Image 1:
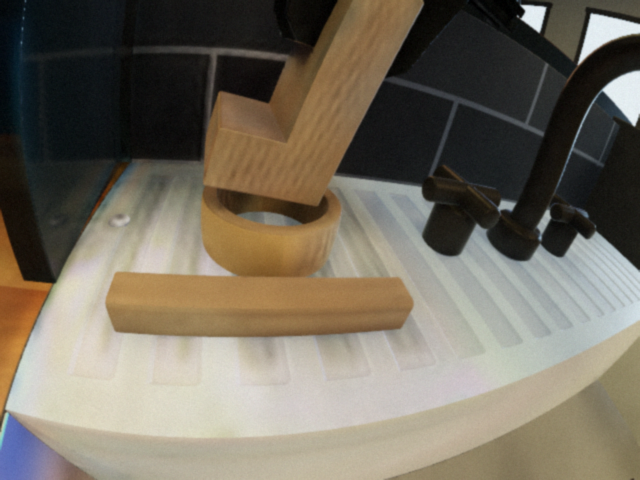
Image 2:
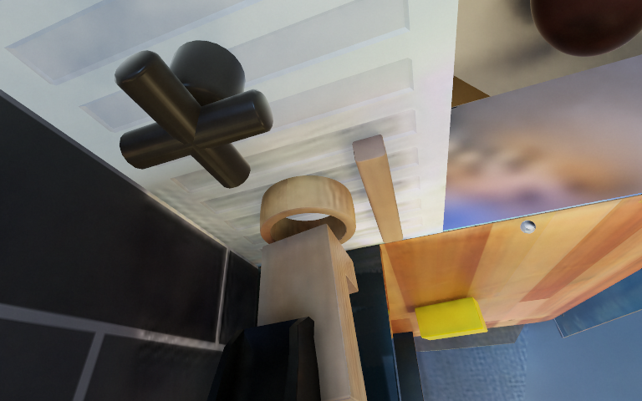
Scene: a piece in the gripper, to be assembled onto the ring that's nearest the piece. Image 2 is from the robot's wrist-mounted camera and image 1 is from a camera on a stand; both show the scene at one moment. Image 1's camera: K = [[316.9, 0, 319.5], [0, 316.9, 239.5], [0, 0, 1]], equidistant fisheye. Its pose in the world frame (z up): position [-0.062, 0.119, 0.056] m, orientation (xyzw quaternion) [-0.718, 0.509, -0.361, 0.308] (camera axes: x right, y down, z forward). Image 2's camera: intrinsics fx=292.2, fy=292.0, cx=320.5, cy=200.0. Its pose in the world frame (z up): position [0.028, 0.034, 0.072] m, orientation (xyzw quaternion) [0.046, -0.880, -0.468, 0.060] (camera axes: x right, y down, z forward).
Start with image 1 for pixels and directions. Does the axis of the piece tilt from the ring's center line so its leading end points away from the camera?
Yes
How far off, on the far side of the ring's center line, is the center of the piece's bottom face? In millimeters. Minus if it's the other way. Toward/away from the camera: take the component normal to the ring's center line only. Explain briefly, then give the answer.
Image 1: leading end at [256, 168], ring at [273, 195]
Image 2: leading end at [309, 253], ring at [308, 232]
Let g be the gap along the axis, d the offset away from image 1's camera, and s the offset to the right in image 1
s ≈ -5.6 mm
In image 1 it looks 6.8 mm out along the axis: 0.89 g + 0.46 d + 0.02 s = 6.8
In image 2 it looks 0.1 mm across the axis (right is positive): -0.98 d - 0.2 s = 0.1
Solving: g = 7.2 mm, d = 1.0 mm
Final answer: 1.0
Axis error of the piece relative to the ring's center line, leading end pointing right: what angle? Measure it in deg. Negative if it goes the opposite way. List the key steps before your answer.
Leading end at [256, 168]
30 mm back along its center line: [297, 65]
If it were straight, that would be at [273, 58]
The difference has a component of 25.2 px right
At about 4.15 px/mm, that's 25.2 / 4.15 = 6.1 mm
Its back end leans asin(6.1 / 30) = 12° that way, so its leading end points left
Final answer: -12
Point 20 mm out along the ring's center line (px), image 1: [284, 127]
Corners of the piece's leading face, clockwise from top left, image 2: [261, 245], [326, 222], [353, 261], [296, 279]
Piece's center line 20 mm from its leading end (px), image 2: [313, 298]
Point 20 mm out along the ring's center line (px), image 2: [310, 279]
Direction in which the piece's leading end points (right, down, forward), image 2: [-0.09, -0.69, 0.72]
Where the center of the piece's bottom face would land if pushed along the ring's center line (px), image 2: [309, 238]
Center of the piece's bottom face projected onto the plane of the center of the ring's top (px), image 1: [253, 191]
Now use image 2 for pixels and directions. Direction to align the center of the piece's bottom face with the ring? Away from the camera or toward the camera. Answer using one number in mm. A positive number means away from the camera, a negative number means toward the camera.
-5.7
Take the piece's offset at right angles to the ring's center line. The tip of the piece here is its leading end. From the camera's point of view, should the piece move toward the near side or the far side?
Toward the near side.
